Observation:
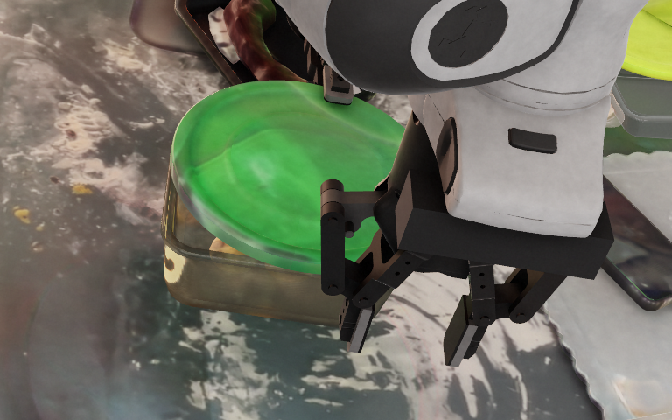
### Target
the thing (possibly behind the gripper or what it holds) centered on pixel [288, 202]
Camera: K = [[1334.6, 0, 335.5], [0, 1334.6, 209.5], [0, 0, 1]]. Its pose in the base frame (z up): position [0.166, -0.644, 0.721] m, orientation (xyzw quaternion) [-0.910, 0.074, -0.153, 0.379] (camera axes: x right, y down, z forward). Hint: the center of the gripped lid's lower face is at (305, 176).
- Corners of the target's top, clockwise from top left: (173, 123), (404, 161), (412, 287), (157, 249)
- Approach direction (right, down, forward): [-0.22, 0.71, 0.67]
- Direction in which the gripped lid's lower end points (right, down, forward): [-0.22, 0.72, 0.66]
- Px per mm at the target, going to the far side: 0.9
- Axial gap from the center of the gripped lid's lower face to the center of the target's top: 17.4 mm
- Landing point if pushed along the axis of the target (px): (300, 193)
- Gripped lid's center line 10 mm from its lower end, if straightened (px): (307, 165)
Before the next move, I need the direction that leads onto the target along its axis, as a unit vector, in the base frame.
[0.00, 0.00, -1.00]
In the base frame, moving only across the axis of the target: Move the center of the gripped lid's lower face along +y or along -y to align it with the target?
-y
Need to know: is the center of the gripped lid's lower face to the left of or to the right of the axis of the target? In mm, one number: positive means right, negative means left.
+6.1
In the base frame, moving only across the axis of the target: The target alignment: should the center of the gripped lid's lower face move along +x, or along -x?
-x
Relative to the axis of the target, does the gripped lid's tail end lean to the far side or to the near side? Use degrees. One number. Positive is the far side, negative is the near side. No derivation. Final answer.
0
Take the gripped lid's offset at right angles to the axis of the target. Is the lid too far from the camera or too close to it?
Too far from the camera, by 13.2 mm.
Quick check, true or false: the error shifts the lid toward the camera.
False
